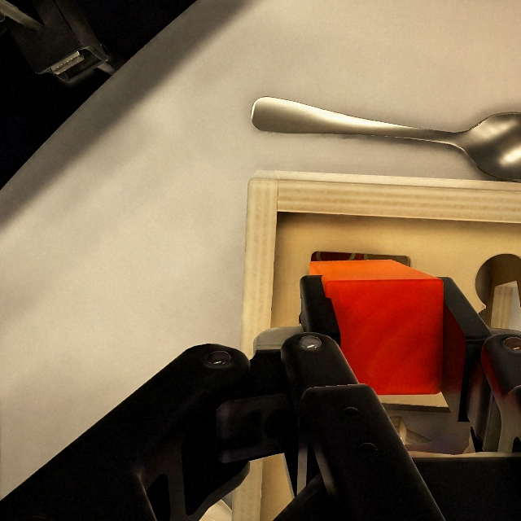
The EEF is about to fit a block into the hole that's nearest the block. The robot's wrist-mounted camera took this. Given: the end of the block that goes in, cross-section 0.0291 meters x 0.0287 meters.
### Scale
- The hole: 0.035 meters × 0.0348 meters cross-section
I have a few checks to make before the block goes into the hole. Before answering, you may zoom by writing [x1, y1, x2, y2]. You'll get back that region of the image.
[260, 210, 460, 410]
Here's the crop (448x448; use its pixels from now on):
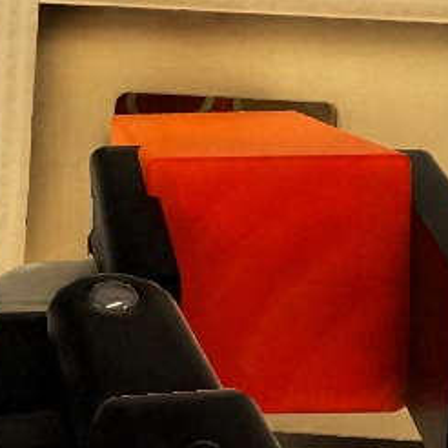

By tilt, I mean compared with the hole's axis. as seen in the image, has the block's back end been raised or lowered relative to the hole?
it's been raised.

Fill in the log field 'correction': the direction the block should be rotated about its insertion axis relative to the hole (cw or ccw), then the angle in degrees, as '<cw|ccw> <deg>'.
cw 5

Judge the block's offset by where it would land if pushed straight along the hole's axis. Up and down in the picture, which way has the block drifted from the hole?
Up

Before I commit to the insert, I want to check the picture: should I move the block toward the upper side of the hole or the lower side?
Move it toward the lower side in the picture.

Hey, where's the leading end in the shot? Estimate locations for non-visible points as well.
(206, 206)

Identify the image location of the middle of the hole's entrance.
(218, 206)

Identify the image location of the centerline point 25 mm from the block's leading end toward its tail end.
(231, 233)

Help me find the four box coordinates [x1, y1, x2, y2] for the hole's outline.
[101, 91, 339, 319]

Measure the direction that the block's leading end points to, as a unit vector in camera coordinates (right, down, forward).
[0.01, -0.08, 1.00]

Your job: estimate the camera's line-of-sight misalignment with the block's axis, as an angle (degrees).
11°

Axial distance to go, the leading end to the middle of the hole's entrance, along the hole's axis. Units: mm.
6 mm

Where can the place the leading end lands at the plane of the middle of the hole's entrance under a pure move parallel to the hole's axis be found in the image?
(200, 196)
